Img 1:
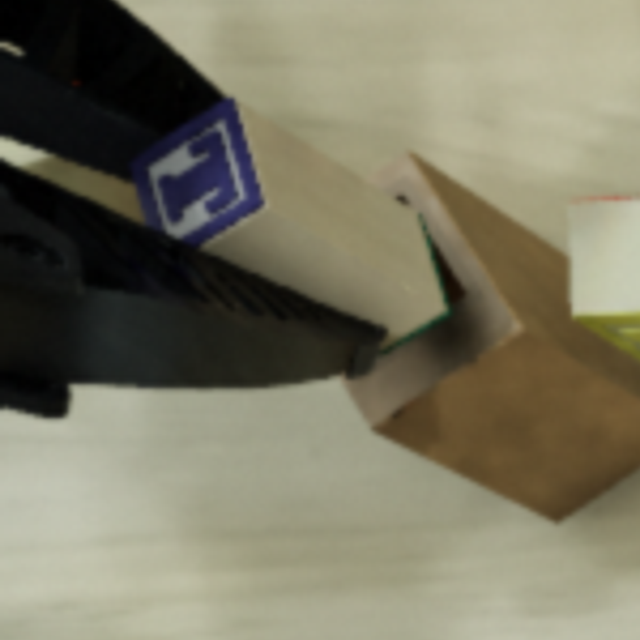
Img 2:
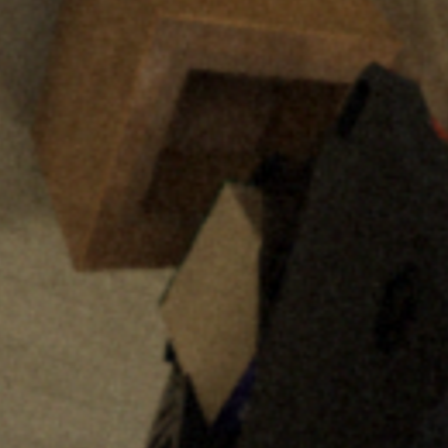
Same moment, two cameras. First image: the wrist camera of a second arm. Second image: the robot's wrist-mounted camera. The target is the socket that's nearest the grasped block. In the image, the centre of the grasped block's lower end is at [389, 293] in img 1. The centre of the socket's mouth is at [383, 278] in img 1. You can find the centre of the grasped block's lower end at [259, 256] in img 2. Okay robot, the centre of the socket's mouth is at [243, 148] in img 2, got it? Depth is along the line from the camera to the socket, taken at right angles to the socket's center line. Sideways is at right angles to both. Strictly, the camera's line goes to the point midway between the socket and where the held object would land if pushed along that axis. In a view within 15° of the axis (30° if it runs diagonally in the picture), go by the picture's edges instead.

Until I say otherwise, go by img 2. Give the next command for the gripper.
Swing the grasped block's back end 7 degrees to the far side, pivoting on its leading end. Turn it 10 degrees counterclockwise, as seen from its back end. Shift the grasped block 6 mm right and 17 mm to the near side. Then guide it straight in.
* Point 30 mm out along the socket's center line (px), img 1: [207, 174]
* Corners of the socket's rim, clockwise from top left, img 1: [300, 262], [402, 193], [467, 293], [364, 363]
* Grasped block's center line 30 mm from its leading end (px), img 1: [194, 181]
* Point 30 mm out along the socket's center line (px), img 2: [313, 275]
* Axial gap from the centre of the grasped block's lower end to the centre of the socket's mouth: 9 mm
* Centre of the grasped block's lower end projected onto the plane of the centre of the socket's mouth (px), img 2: [240, 220]
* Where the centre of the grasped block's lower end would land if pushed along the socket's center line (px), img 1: [439, 322]
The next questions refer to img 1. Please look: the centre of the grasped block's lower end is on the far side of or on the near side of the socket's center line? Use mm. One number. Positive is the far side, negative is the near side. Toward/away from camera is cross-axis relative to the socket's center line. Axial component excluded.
-18
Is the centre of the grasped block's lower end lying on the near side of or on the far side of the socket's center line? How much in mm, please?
Near side, 18 mm
